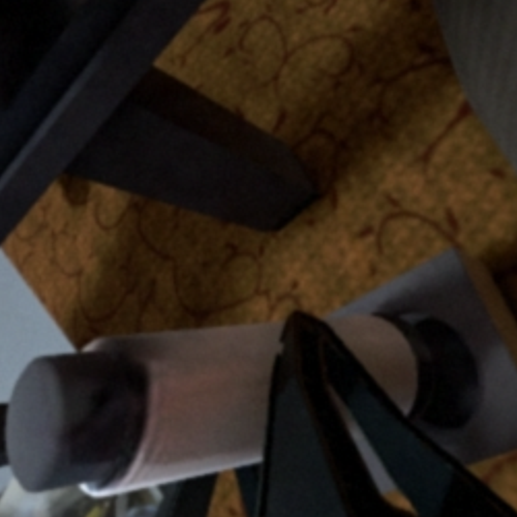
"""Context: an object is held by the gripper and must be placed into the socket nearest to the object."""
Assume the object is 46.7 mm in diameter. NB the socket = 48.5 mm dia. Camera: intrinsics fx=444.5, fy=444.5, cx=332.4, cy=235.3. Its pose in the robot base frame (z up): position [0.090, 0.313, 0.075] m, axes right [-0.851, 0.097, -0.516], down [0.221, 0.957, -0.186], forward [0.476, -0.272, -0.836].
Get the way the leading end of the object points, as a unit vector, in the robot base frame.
[-0.07, -0.01, -1.00]

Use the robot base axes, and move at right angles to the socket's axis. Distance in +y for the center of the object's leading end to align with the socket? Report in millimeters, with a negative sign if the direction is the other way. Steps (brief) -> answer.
Move down in the image ≈ 4.6 mm, along [-0.09, 1.00, 0.00]
Move away from the camera ≈ -13.6 mm, along [1.00, 0.09, 0.00]
y: 4.6 × 1.0 + -13.6 × 0.09 = 3.4 mm
=> +3.4

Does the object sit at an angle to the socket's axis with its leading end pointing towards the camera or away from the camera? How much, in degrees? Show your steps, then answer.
If it were straight, the object would be seen about 26° from end-on
It's seen about 30° from end-on
Its back end leans 30 - 26 = 4° away from the camera, so its leading end points towards the camera
=> towards, 4°

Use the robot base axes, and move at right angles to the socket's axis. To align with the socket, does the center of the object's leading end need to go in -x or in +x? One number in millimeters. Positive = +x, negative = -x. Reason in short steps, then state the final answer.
Move down in the image ≈ 4.6 mm, along [-0.09, 1.00, 0.00]
Move away from the camera ≈ -13.6 mm, along [1.00, 0.09, 0.00]
x: 4.6 × -0.09 + -13.6 × 1.0 = -14.0 mm
=> -14.0

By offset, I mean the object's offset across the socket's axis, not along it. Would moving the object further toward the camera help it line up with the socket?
Yes

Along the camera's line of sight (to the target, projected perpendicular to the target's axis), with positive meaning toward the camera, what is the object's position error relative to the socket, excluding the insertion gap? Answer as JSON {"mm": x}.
{"mm": -13.6}

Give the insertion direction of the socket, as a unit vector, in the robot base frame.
[0.00, 0.00, -1.00]

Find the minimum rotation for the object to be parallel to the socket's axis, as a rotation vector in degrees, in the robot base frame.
[0, -4, 0]
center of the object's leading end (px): [379, 371]
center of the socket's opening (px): [415, 376]
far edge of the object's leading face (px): [332, 380]
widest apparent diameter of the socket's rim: 133 px
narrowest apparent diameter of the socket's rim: 117 px
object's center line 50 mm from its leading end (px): [301, 383]
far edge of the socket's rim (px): [360, 386]
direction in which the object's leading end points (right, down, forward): [0.57, 0.16, 0.80]
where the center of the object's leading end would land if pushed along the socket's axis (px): [381, 370]
